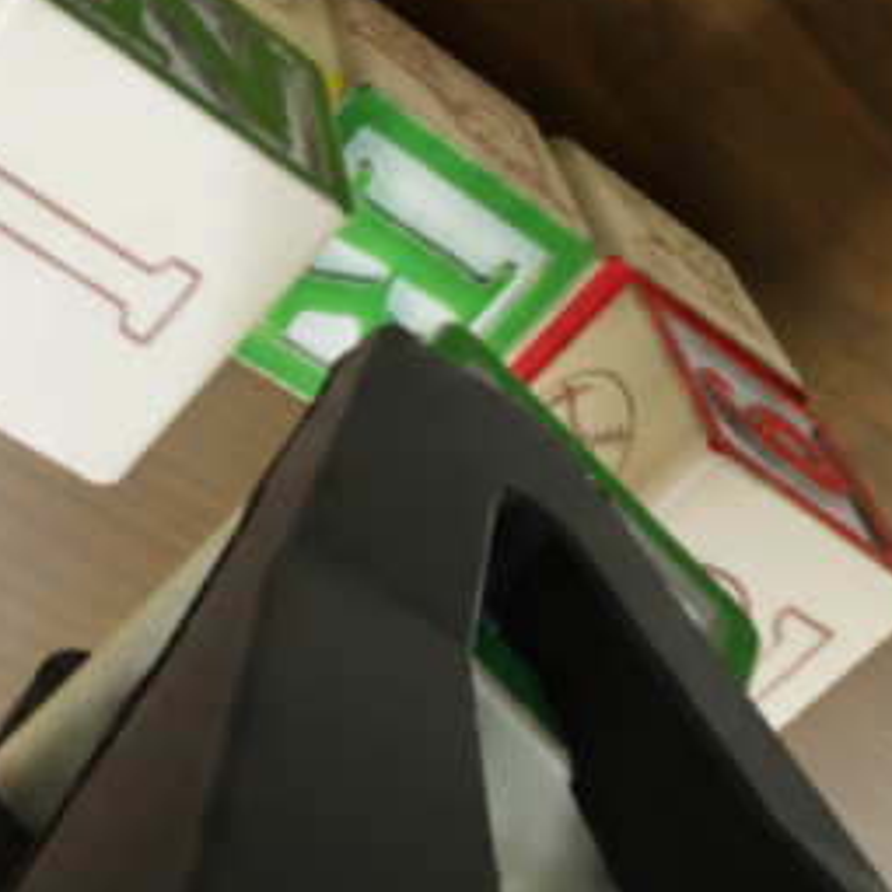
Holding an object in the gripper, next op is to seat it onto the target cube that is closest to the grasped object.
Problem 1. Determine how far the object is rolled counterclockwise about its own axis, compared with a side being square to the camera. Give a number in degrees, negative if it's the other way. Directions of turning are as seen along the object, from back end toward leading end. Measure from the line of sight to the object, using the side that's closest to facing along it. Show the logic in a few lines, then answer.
Across its leading end, its midline runs from (320, 449) to (611, 748)
Square to the camera, that would run from (296, 479) to (639, 720)
So it's rolled about 12° clockwise
=> -12
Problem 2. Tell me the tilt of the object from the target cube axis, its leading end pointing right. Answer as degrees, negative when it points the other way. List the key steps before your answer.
Leading end at (465, 598)
10 mm back along its center line: (421, 663)
If it were straight, that would be at (489, 696)
The difference has a component of 58.1 px left
At about 15.3 px/mm, that's 58.1 / 15.3 = 3.8 mm
Its back end leans asin(3.8 / 10) = 22° that way, so its leading end points right
=> 22
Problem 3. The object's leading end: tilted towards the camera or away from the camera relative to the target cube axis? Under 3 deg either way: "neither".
away
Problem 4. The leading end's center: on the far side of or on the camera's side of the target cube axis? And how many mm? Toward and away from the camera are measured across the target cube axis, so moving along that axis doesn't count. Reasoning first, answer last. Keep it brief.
Leading end at (465, 598), target cube at (387, 285)
Gap along the axis ≈ 46.7 mm
Pushed straight on, it lands at (388, 281)
Its miss has a component of 4.1 px towards the camera
Scale that way ≈ 9.19 px/mm
Offset = 4.1 / 9.19 = 0.4 mm
=> 0.4 mm to the camera's side
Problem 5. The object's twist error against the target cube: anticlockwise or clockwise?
The twist error is clockwise.
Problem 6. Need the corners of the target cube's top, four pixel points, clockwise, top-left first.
(361, 74), (608, 251), (409, 467), (162, 320)
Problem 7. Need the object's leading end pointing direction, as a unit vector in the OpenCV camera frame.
[0.31, -0.29, 0.90]
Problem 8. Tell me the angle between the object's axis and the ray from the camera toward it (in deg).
30
